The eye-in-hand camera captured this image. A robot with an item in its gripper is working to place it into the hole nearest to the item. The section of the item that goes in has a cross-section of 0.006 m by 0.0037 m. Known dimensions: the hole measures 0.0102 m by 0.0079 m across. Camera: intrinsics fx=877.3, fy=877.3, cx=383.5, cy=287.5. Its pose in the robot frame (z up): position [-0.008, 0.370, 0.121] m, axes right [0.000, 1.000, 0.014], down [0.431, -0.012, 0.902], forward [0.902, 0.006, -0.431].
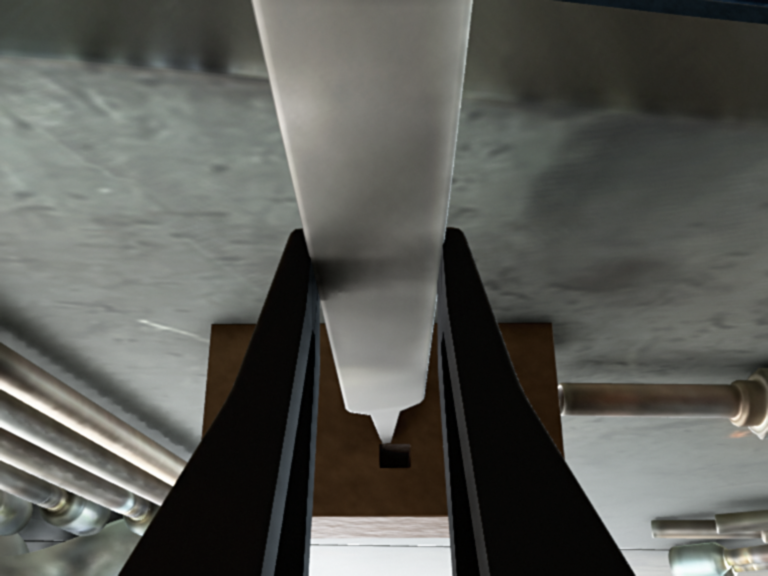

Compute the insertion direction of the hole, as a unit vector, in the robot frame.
[1.00, 0.00, 0.00]

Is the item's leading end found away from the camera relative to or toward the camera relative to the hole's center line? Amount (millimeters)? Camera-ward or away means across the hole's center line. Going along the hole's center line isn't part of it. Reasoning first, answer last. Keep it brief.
Leading end at [386, 440], hole at [394, 455]
Gap along the axis ≈ 2.6 mm
Pushed straight in, it lands at [386, 442]
Its miss has a component of 13.3 px away from the camera
Scale that way ≈ 3.02 px/mm
Offset = 13.3 / 3.02 = 4.4 mm
Answer: 4.4 mm away

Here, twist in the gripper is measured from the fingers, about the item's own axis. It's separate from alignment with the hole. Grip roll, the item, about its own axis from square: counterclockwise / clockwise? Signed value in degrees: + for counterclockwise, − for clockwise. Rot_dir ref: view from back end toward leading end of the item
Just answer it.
+7

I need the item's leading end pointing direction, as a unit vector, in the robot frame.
[1.00, 0.02, -0.09]

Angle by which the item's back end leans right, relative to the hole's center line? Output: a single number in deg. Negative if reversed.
-1

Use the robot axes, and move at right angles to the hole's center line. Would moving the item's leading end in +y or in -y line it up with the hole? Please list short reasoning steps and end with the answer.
Move right ≈ 2.9 mm, along [0.00, 1.00, 0.04]
Move away from the camera ≈ -4.4 mm, along [0.00, 0.04, -1.00]
y: 2.9 × 1.0 + -4.4 × 0.04 = 2.7 mm
Answer: +y

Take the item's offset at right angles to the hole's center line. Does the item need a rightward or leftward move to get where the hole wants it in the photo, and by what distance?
Rightward, 2.9 mm

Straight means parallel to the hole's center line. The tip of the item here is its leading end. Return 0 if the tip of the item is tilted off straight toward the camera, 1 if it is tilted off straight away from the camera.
1

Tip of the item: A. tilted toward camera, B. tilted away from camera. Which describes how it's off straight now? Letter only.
B

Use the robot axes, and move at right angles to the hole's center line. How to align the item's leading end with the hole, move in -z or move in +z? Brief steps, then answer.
Move right ≈ 2.9 mm, along [0.00, 1.00, 0.04]
Move away from the camera ≈ -4.4 mm, along [0.00, 0.04, -1.00]
z: 2.9 × 0.04 + -4.4 × -1.0 = 4.5 mm
Answer: +z
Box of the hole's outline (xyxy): [379, 443, 410, 467]
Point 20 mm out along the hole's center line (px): [395, 438]
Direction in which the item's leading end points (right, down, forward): [0.01, 0.35, 0.94]
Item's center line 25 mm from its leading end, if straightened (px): [386, 416]
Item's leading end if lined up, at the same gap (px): [394, 453]
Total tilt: 5°
